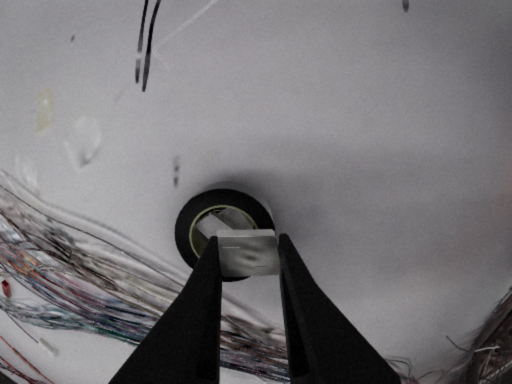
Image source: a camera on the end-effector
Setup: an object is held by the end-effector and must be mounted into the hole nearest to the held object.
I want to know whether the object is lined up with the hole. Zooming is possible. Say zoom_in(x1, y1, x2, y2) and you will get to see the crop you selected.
zoom_in(90, 130, 310, 350)
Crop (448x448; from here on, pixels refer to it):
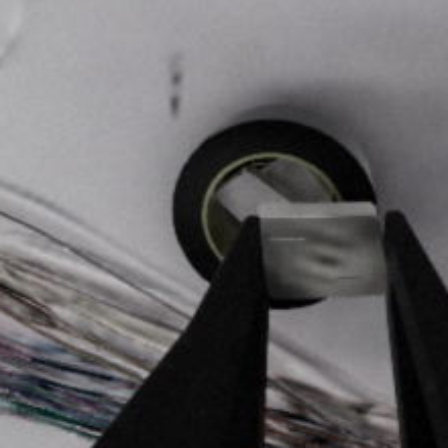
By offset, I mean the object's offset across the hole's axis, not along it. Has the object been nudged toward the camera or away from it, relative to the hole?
Toward it
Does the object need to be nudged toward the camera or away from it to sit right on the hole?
Away from it
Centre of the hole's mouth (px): (273, 223)
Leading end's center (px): (325, 241)
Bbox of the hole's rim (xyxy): [207, 157, 342, 281]
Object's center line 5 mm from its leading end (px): (325, 251)
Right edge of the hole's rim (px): (341, 233)
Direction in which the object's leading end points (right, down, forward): [-0.03, -0.22, 0.97]
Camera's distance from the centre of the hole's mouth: 13.7 cm
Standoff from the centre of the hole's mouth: 19.5 mm
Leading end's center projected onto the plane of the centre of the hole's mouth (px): (325, 209)
